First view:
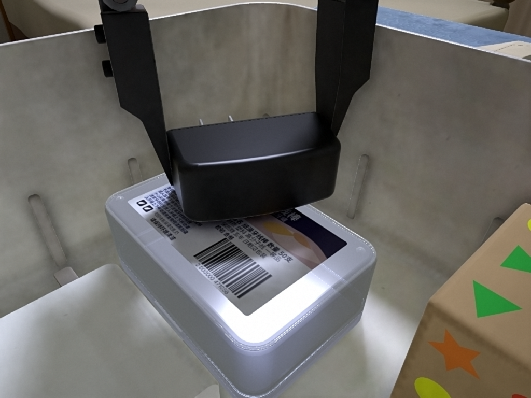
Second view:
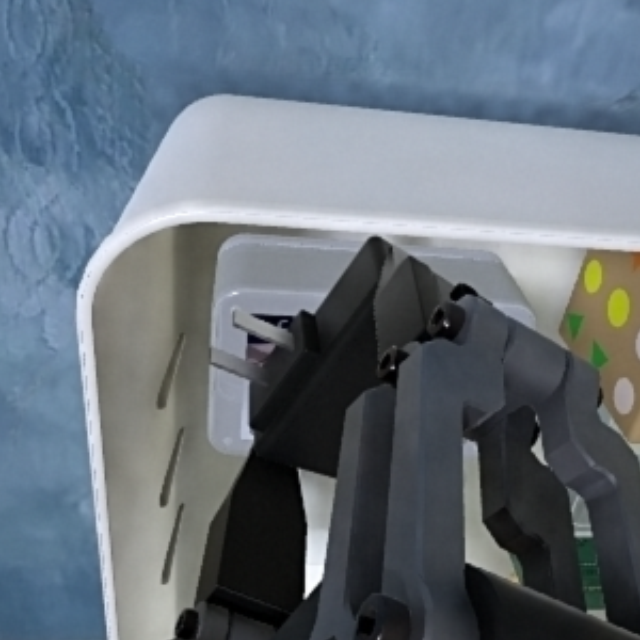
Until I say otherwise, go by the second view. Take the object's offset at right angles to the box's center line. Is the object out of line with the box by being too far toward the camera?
Yes

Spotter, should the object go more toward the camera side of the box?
No

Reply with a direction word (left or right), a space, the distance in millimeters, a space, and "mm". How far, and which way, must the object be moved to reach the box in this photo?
right 1 mm
